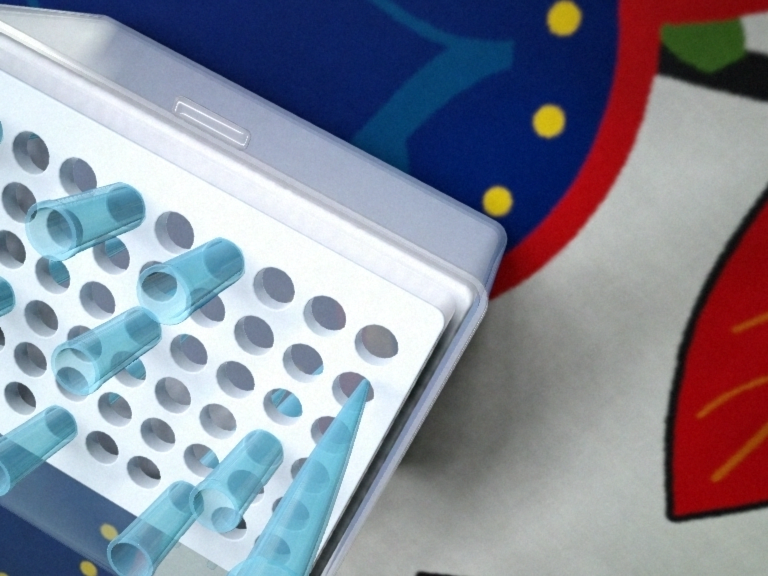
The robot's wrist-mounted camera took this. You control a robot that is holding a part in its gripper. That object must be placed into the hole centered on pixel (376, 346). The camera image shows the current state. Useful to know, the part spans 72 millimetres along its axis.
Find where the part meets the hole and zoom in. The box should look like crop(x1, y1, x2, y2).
crop(250, 300, 470, 520)
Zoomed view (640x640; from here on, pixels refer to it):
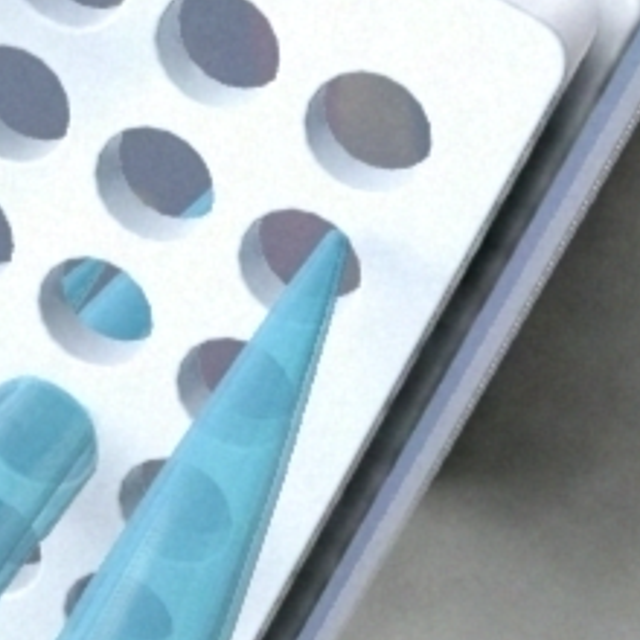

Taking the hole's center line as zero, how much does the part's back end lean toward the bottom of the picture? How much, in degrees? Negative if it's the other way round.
-1

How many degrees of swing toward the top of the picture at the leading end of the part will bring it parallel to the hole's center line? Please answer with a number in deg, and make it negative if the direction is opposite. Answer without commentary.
1

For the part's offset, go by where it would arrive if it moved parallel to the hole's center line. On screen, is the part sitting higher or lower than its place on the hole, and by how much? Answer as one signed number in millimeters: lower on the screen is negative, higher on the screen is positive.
-6.1 mm

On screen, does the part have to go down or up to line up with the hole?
Up

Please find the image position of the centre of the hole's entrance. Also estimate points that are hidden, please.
(367, 134)

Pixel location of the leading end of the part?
(337, 240)

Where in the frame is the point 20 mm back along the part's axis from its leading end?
(258, 407)

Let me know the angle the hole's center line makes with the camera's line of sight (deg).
28

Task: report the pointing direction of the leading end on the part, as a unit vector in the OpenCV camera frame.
[0.18, -0.30, 0.94]

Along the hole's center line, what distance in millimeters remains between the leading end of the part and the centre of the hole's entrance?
2.4 mm

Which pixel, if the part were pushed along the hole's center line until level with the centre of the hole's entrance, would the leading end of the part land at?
(349, 223)

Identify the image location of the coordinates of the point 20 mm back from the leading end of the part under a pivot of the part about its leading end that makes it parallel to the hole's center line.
(223, 410)
